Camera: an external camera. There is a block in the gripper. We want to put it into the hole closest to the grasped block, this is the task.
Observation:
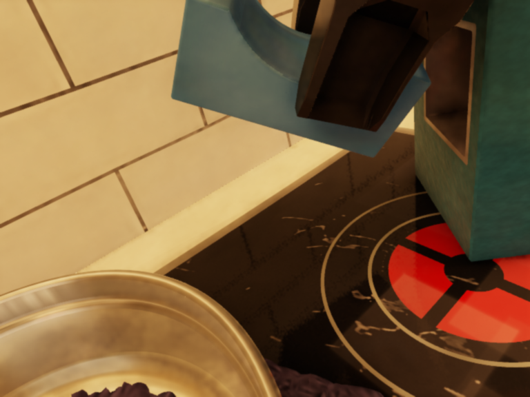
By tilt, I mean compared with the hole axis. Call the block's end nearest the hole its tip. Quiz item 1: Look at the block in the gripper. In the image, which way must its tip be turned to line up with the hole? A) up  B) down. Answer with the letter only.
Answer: A

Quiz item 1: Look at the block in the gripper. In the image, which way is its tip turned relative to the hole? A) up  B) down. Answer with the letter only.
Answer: B

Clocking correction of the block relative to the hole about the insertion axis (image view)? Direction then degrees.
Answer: CCW 18.0 deg

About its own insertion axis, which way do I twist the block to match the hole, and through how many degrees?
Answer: Counterclockwise, through 18.0 degrees.

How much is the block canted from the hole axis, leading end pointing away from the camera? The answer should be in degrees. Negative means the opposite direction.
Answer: 17.7

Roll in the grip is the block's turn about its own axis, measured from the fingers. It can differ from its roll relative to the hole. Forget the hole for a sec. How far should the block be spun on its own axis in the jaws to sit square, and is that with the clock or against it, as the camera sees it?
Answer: 12.2 degrees against the clock

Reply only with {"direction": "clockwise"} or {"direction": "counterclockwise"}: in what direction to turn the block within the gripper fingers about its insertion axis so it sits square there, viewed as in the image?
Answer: {"direction": "counterclockwise"}

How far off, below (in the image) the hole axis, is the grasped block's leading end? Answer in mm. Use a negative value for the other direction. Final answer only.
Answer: 0.4

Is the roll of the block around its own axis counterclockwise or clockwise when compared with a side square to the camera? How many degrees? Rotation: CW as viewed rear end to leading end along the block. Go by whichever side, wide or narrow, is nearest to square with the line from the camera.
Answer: 26.7° clockwise

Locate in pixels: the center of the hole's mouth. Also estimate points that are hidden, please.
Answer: (444, 82)

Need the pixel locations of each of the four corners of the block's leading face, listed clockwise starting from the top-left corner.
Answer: (408, 30), (433, 82), (374, 159), (361, 103)

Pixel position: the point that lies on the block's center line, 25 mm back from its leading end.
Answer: (315, 69)

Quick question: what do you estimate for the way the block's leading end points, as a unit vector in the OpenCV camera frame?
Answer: [0.95, 0.24, 0.21]

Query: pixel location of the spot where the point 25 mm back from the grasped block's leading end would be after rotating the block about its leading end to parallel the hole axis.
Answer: (309, 111)

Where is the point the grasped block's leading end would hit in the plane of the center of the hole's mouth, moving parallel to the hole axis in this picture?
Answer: (444, 84)
